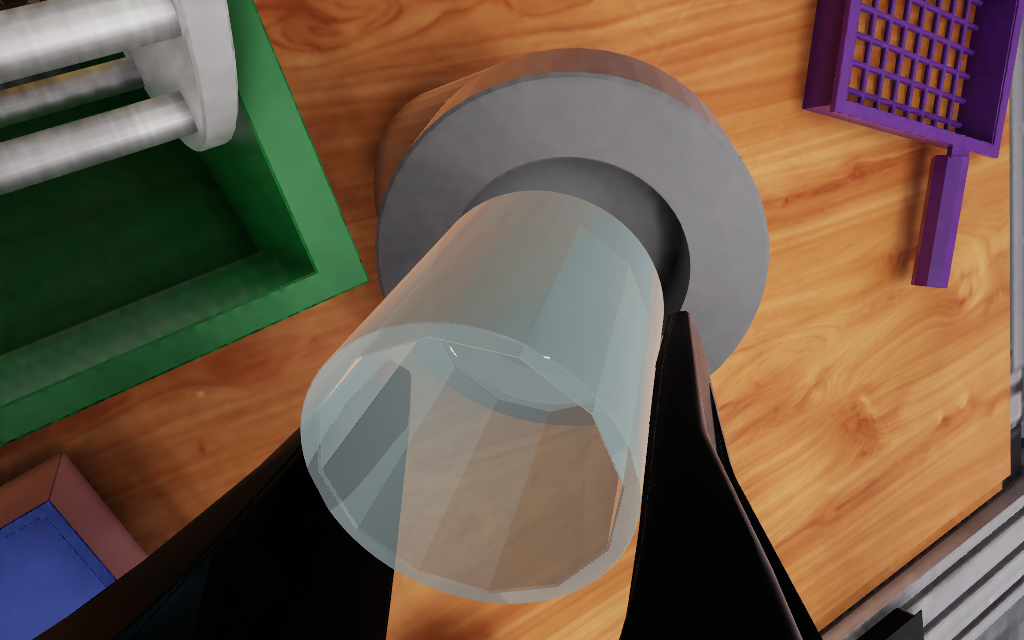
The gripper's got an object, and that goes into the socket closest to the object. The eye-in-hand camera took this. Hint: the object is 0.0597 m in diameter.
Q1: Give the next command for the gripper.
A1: Tilt the object's tail end 8.6 degrees to the right and 2.1 degrees away from the viewer, pivoting on its leading end. Shift the object 5.3 mm to the right and 2.4 mm toward the viewer. Then push it straight in.

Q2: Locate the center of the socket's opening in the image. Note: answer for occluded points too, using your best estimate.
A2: x=566, y=275

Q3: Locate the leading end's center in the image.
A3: x=542, y=305

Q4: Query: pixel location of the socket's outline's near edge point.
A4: x=578, y=157

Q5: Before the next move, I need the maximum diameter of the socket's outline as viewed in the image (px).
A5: 244 px

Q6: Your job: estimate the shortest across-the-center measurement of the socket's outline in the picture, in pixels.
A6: 216 px

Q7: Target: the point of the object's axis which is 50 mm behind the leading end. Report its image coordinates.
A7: x=487, y=423

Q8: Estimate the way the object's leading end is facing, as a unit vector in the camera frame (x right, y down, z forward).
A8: [0.25, -0.46, 0.85]

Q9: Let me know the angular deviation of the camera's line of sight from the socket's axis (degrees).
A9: 27.4 degrees

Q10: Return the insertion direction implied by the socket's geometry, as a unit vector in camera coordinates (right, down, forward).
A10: [0.10, -0.52, 0.85]

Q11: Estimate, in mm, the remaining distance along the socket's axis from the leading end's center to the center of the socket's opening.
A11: 12.8 mm

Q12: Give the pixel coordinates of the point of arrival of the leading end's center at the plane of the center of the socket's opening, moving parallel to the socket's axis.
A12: x=545, y=281

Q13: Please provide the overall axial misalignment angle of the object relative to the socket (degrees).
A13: 8.9 degrees
